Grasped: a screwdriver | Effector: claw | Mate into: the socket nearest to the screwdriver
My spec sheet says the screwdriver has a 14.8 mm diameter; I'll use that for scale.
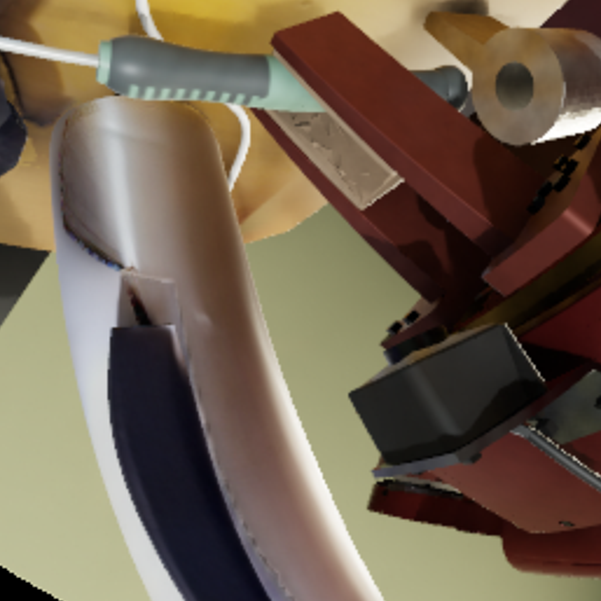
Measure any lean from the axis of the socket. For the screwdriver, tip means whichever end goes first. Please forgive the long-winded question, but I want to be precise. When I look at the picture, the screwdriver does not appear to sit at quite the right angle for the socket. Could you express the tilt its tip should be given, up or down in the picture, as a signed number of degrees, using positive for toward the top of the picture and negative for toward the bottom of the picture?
+3°

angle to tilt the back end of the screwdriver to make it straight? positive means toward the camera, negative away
+2°
